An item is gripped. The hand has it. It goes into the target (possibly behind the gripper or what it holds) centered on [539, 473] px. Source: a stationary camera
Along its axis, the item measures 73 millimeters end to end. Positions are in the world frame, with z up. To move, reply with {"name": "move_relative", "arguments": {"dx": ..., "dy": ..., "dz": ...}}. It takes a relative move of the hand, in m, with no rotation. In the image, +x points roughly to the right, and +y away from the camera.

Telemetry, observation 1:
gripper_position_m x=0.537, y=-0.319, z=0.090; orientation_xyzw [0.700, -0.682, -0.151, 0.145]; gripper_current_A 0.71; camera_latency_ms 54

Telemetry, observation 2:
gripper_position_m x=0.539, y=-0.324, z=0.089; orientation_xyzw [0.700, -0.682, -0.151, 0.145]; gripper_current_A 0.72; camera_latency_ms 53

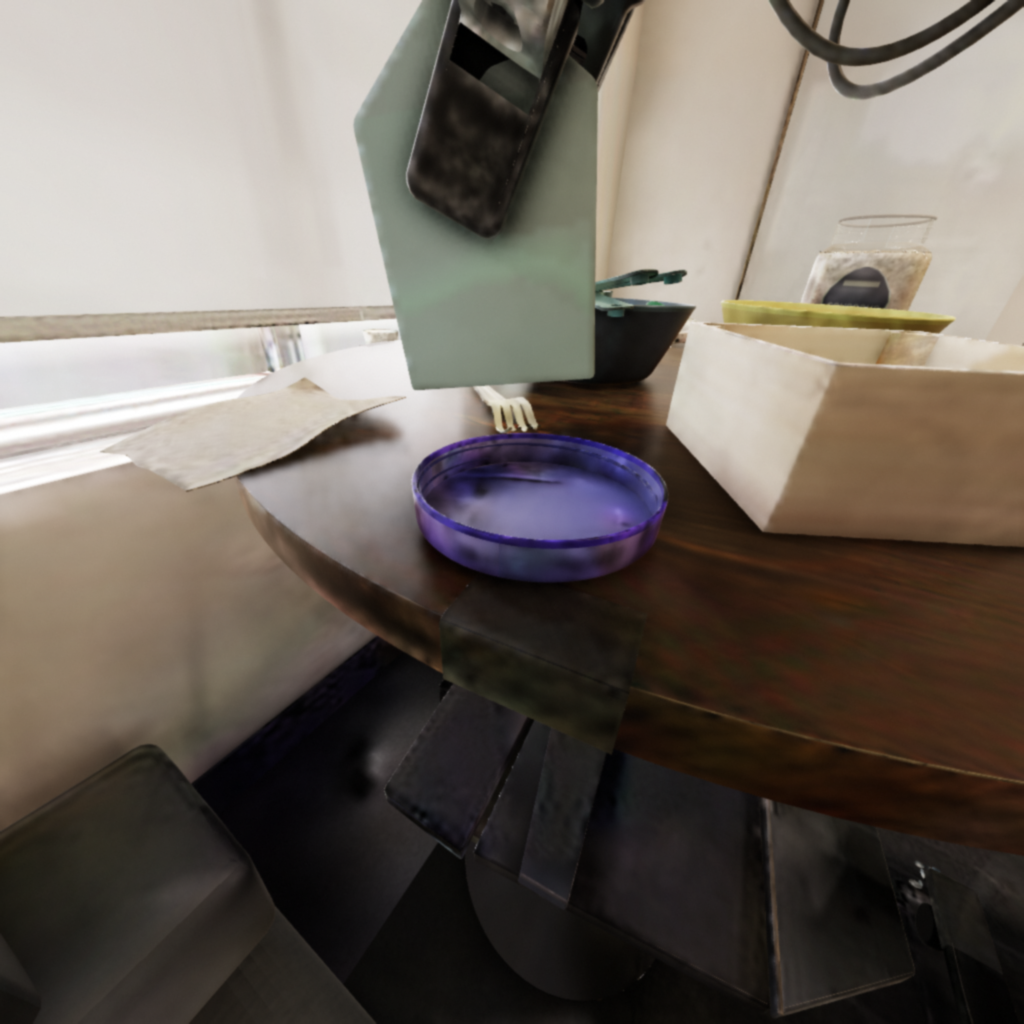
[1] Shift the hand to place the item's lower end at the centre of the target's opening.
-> {"name": "move_relative", "arguments": {"dx": 0.011, "dy": 0.006, "dz": -0.040}}
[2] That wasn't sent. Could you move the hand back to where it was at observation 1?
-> {"name": "move_relative", "arguments": {"dx": -0.002, "dy": 0.005, "dz": 0.001}}
